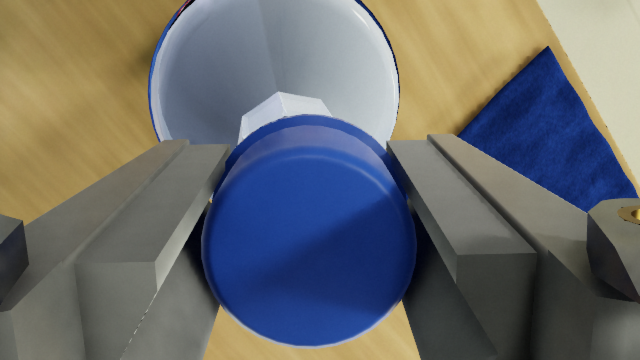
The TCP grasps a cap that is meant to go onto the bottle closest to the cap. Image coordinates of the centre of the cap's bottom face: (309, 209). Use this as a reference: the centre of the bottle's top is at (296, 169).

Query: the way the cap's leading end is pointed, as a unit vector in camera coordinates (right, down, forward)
[-0.01, -0.24, 0.97]
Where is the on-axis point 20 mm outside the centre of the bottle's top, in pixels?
(304, 201)
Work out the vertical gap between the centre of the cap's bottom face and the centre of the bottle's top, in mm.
30 mm
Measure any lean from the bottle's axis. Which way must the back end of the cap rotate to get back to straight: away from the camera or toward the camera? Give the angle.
Away from the camera, 7°
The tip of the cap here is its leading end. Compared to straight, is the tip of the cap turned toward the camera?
No
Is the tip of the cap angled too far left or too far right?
Too far right
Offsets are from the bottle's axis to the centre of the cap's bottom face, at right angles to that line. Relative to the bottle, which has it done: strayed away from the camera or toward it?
toward
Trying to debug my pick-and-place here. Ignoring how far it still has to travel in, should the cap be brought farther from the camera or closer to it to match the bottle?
Farther
